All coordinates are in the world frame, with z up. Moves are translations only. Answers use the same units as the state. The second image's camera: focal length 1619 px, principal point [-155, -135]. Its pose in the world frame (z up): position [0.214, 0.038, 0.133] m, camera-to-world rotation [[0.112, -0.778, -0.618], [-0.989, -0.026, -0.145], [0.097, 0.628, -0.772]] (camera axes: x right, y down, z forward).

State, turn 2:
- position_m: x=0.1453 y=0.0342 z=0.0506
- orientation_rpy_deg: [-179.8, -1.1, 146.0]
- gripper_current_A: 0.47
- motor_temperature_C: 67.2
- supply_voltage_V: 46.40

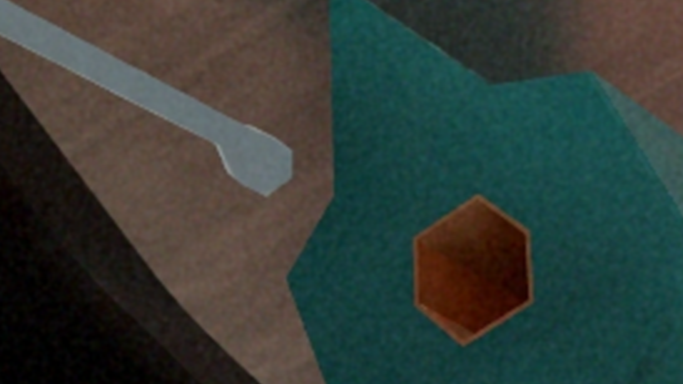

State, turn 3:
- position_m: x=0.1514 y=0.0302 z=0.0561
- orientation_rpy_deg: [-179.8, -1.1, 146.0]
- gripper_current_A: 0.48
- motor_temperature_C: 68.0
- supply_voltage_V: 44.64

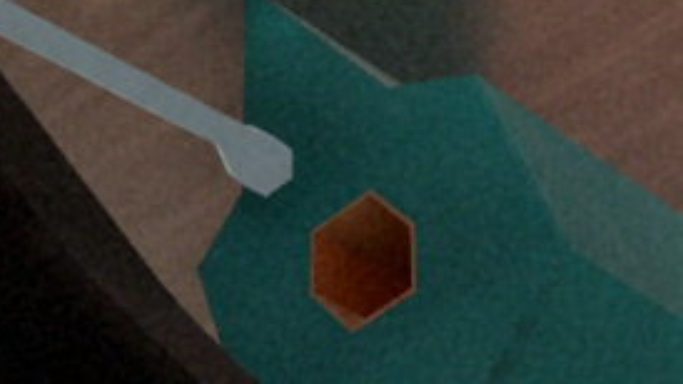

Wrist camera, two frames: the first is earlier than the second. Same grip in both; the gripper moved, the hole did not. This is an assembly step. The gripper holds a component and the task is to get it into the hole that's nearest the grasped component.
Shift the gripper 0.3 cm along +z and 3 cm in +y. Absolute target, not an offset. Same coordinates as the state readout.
x=0.1514 y=0.0602 z=0.0591

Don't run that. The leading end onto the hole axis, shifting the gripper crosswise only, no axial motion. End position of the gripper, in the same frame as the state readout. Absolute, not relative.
x=0.1529 y=0.0292 z=0.0641
